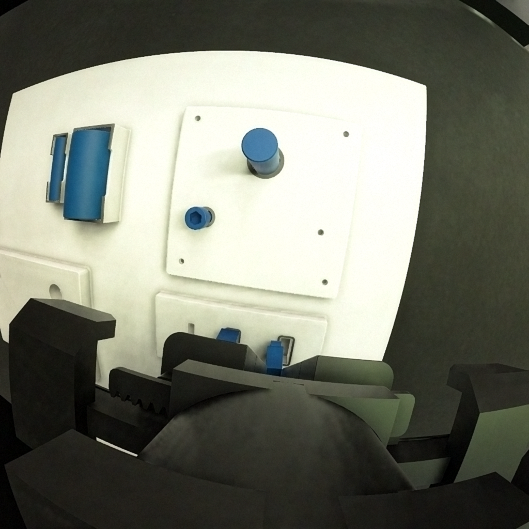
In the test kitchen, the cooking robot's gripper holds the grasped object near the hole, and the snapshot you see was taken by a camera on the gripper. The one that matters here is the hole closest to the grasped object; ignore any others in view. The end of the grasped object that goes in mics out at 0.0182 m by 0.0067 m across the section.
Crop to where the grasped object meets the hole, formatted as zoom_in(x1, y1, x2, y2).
zoom_in(220, 290, 320, 390)
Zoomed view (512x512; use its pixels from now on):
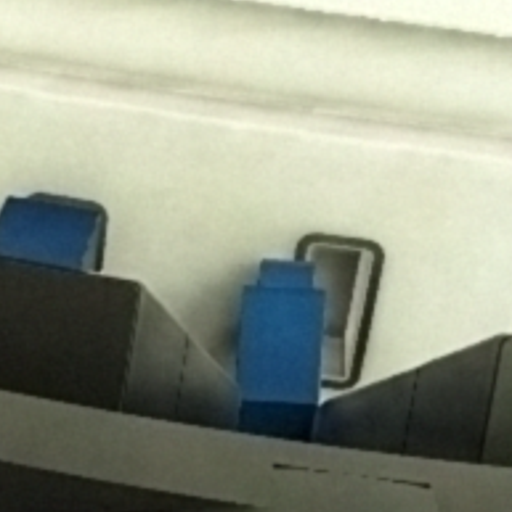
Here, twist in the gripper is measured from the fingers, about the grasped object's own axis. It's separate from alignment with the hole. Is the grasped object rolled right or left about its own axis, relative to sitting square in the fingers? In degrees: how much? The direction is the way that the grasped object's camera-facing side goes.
6 degrees left
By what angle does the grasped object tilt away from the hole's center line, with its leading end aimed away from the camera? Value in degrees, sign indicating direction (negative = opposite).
0
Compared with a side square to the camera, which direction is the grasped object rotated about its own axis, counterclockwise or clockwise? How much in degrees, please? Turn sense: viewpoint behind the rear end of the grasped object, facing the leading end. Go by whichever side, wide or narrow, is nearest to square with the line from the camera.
3 degrees counterclockwise
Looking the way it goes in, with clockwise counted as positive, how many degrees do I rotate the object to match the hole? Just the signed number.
+6
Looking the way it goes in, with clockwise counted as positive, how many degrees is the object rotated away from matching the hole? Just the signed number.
-6
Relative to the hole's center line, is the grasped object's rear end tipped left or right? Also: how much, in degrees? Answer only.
1 degree left
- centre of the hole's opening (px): (328, 314)
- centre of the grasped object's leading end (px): (285, 321)
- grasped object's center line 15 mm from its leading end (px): (279, 384)
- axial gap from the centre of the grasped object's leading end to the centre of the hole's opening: 2.9 mm
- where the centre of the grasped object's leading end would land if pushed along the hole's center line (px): (286, 310)
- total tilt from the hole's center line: 1 degree
